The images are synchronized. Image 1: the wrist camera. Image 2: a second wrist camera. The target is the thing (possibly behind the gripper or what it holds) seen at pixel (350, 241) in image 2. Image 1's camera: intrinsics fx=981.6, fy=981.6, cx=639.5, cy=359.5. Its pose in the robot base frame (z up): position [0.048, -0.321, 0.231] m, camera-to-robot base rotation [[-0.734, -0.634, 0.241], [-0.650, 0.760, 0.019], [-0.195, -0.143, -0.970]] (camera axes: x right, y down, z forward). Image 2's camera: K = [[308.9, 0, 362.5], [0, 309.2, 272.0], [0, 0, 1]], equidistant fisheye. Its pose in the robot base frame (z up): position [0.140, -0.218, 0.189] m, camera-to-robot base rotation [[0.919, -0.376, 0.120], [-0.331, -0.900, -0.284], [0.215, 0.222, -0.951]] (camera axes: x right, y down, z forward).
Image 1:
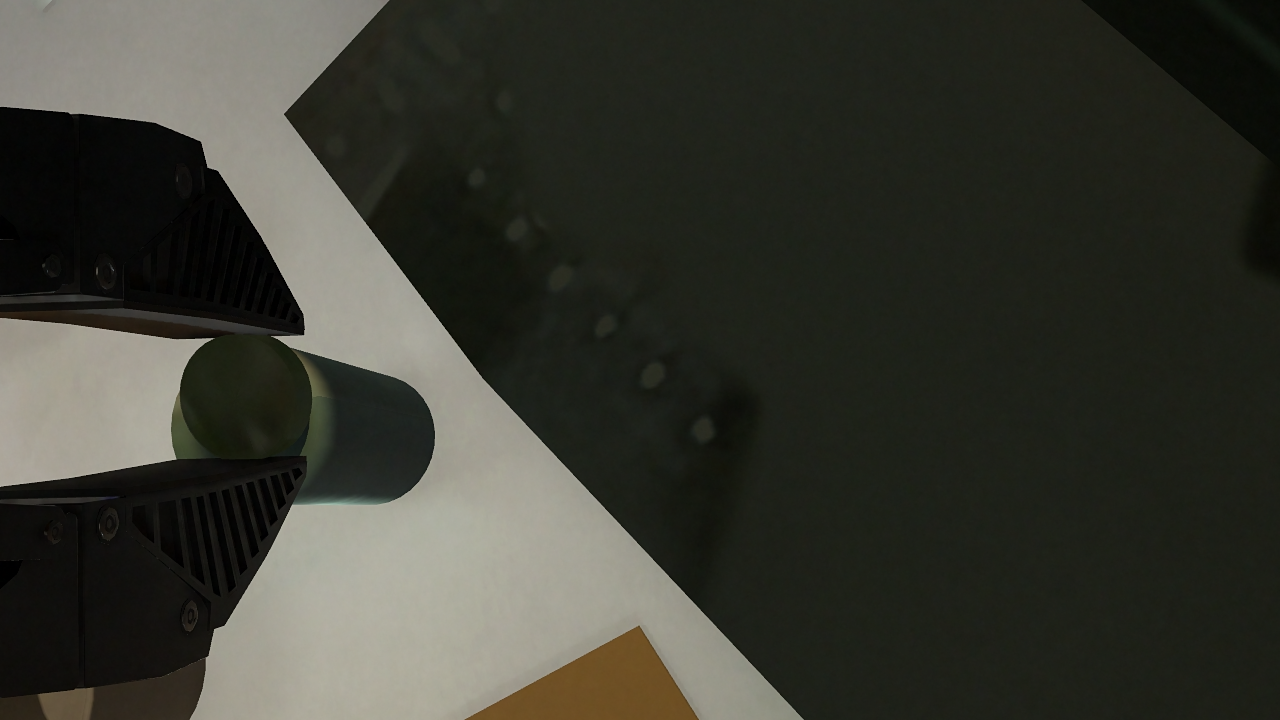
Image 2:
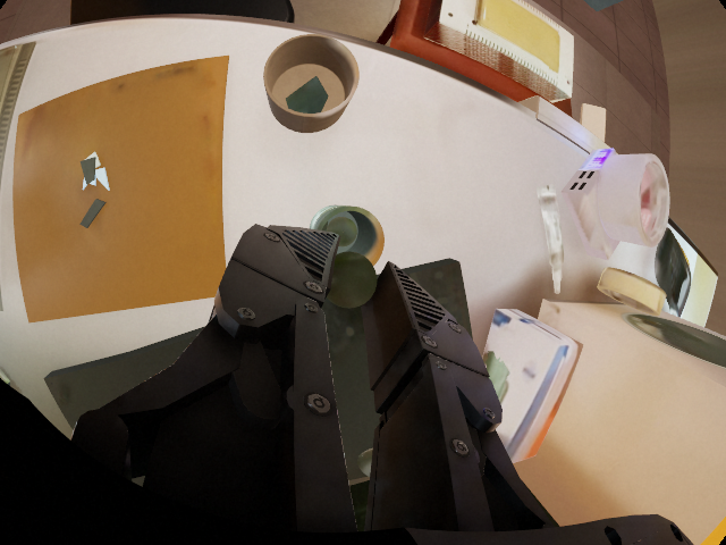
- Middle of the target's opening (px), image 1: (243, 421)
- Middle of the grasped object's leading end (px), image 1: (255, 395)
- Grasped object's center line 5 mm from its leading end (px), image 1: (241, 398)
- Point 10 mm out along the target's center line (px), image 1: (216, 417)
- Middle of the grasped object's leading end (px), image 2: (349, 278)
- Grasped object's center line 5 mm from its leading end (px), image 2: (348, 280)
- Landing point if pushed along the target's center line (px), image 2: (342, 269)
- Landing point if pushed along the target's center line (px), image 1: (305, 404)

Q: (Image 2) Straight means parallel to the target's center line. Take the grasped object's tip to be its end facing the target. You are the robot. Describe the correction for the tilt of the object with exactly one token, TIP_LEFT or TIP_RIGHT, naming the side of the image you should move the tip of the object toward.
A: TIP_LEFT

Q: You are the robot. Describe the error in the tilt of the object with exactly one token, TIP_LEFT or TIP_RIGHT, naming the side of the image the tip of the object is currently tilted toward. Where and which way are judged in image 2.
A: TIP_RIGHT

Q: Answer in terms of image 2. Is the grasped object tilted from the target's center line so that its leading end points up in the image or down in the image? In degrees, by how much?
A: 6.3 degrees down

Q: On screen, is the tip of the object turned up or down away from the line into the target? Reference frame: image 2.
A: down

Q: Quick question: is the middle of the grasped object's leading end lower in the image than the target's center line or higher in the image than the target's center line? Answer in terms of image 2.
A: Lower

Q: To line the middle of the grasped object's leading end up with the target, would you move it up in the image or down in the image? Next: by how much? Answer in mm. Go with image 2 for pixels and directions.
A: 15 mm up
